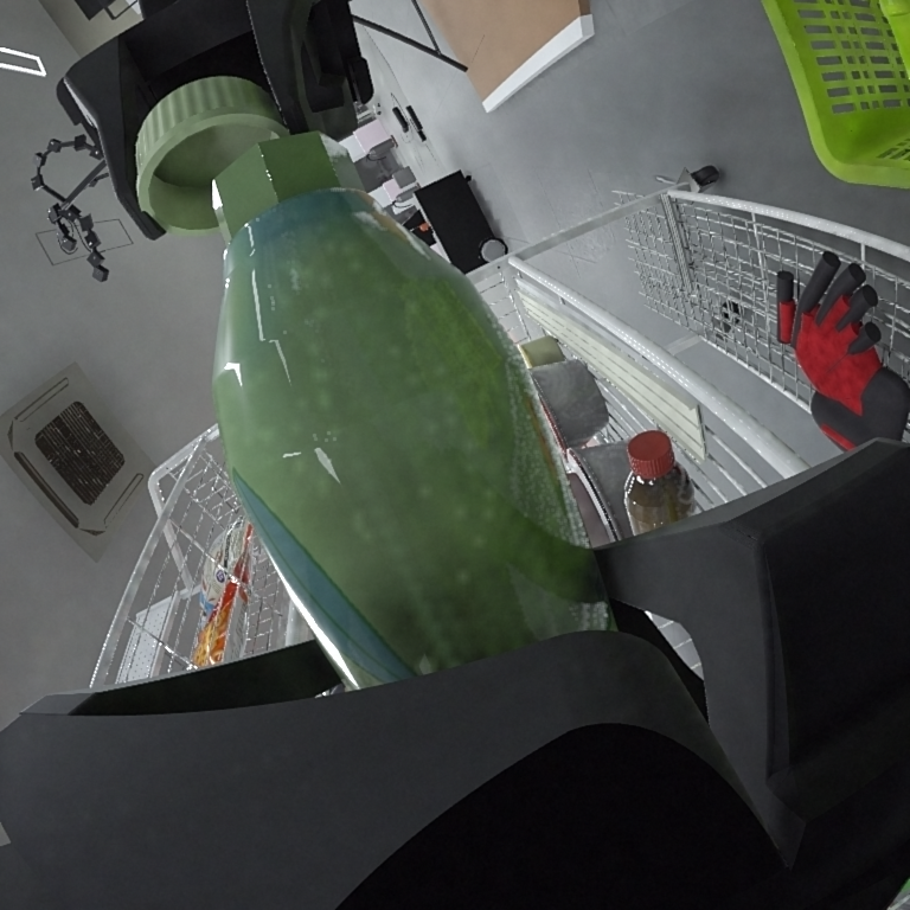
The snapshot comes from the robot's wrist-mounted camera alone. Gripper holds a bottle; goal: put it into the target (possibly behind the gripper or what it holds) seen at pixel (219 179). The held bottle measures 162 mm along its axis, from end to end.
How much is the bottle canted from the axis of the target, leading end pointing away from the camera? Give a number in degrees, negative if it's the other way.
-12
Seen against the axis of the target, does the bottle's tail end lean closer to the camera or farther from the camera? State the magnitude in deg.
12° farther
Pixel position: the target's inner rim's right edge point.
(288, 151)
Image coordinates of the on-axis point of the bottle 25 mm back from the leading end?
(323, 291)
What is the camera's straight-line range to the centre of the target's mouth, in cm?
9.5 cm
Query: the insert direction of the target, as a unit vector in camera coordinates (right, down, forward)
[-0.44, -0.90, 0.03]
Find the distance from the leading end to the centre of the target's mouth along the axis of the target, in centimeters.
0.65
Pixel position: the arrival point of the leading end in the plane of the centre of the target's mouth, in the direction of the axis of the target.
(270, 155)
